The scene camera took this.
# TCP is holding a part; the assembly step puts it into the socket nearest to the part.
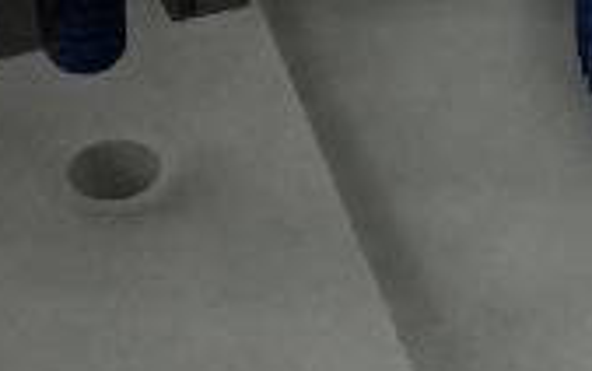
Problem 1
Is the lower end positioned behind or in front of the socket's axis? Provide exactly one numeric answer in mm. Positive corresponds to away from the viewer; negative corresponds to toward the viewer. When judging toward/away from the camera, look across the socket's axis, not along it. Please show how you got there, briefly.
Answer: Lower end at (85, 42), socket at (114, 168)
Gap along the axis ≈ 20.2 mm
Pushed straight in, it lands at (110, 204)
Its miss has a component of 35.0 px toward the viewer
Scale that way ≈ 6.62 px/mm
Offset = 35.0 / 6.62 = 5.3 mm
Answer: -5.3
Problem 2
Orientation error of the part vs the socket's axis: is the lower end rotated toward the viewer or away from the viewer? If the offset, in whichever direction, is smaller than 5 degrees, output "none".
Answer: away
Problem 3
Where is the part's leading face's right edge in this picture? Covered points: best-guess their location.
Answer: (127, 38)
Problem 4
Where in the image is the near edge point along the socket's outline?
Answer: (118, 197)
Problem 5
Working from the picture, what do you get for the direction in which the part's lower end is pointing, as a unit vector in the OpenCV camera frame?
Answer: [-0.09, 0.45, 0.89]
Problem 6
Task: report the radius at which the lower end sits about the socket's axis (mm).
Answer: 5.4 mm
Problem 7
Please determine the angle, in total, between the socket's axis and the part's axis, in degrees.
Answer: 17 degrees
